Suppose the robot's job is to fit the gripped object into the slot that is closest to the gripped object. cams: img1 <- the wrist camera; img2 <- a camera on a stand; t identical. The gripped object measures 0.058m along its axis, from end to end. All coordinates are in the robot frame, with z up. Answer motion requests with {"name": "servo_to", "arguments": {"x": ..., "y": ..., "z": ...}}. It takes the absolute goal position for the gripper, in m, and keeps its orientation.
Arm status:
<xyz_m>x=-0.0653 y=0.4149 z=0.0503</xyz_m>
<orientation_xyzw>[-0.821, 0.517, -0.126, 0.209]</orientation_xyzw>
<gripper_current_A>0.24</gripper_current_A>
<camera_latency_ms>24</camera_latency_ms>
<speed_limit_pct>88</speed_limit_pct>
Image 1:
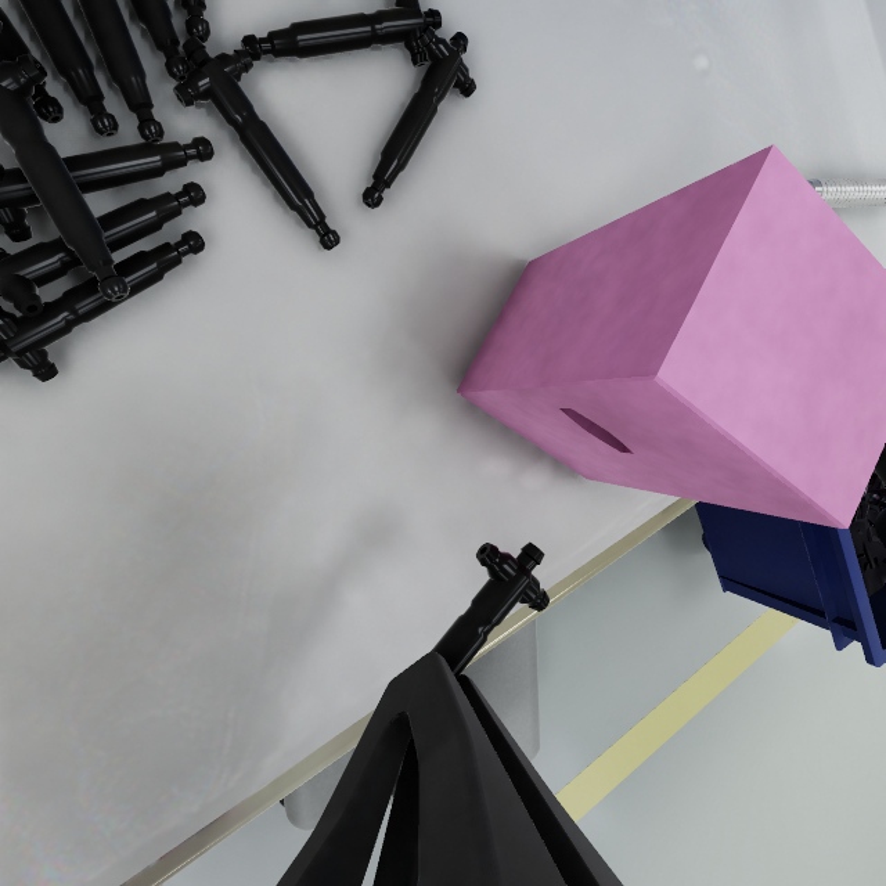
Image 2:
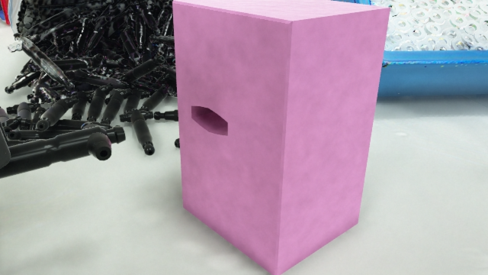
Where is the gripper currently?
x=-0.0653 y=0.4149 z=0.0503
